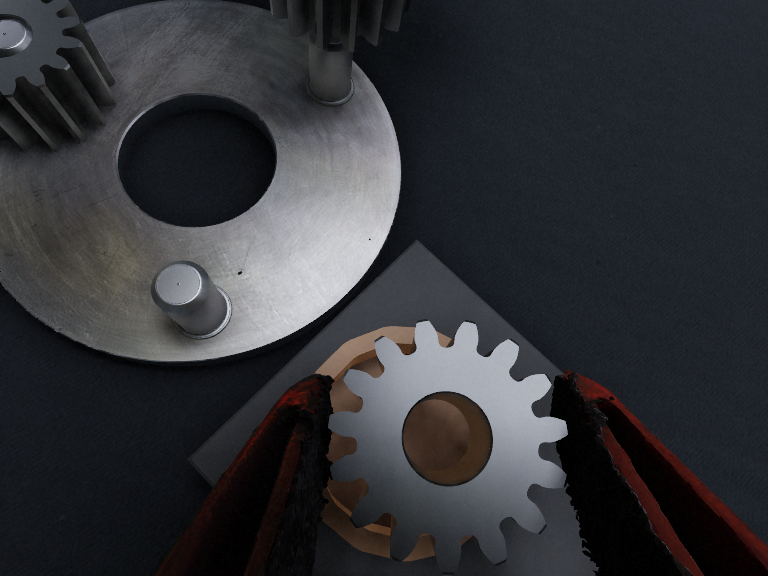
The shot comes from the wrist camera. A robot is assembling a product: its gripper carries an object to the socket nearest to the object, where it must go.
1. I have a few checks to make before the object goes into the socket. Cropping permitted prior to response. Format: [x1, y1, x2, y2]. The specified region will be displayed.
[250, 176, 650, 576]
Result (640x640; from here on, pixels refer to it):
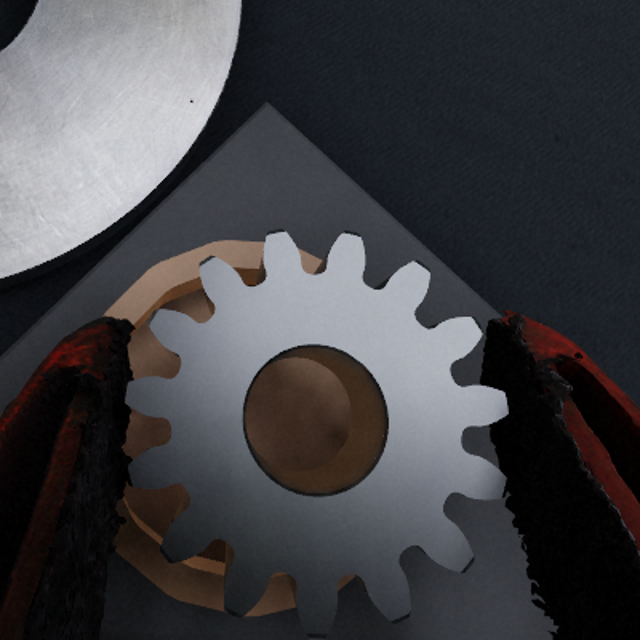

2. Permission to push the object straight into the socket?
No. Tilt the object's back end 8 deg to the right and 3 deg toward the top of the picture, pivoting on its leading end. Move the object 4 mm to the left. Then push it straight in.
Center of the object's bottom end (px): [296, 413]
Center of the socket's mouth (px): [252, 414]
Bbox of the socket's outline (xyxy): [103, 267, 395, 578]
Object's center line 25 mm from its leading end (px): [315, 418]
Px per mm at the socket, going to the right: 6.2
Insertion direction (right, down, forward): [-0.12, 0.31, 0.94]
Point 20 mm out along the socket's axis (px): [277, 410]

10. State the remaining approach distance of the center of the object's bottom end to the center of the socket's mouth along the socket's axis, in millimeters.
Unclear when looking along the axis: about 8 to 22 mm. A side view would settle it.
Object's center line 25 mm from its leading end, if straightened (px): [347, 407]
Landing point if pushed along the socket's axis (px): [274, 415]
